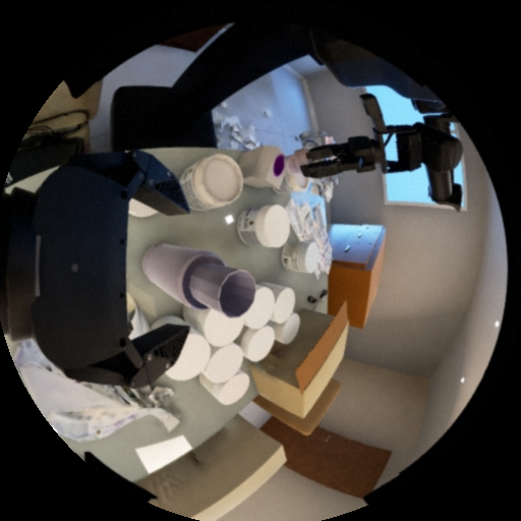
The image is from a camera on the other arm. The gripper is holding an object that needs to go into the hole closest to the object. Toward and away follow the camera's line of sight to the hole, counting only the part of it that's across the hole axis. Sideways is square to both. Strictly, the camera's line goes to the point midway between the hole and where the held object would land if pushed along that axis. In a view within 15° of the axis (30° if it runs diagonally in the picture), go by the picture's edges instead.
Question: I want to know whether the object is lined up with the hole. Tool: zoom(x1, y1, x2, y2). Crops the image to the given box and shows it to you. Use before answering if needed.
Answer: zoom(250, 100, 360, 210)
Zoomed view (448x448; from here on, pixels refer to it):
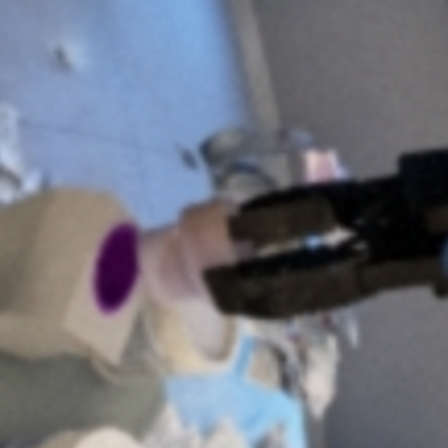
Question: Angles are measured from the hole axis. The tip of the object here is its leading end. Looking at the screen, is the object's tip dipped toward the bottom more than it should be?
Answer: Yes
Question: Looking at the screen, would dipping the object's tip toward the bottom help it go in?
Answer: No
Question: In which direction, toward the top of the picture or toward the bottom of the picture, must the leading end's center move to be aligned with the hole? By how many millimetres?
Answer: Can't tell exactly from this view: probably between 5 mm up and 6 mm down. A closer look or another angle would help.
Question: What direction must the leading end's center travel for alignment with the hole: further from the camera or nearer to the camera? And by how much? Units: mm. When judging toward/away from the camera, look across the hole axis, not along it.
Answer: Unclear from this view: probably between 17 mm nearer and 5 mm further. A closer look or another angle would help.
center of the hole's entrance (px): (118, 268)
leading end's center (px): (151, 269)
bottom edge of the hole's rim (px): (109, 306)
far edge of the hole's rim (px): (135, 272)
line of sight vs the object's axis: 71.9 degrees
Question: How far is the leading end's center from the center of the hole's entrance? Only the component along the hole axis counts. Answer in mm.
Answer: Hard to tell from this far: roughly 0 to 34 mm. A closer look would settle it.
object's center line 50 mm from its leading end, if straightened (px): (231, 290)
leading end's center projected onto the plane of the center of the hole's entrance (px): (122, 263)
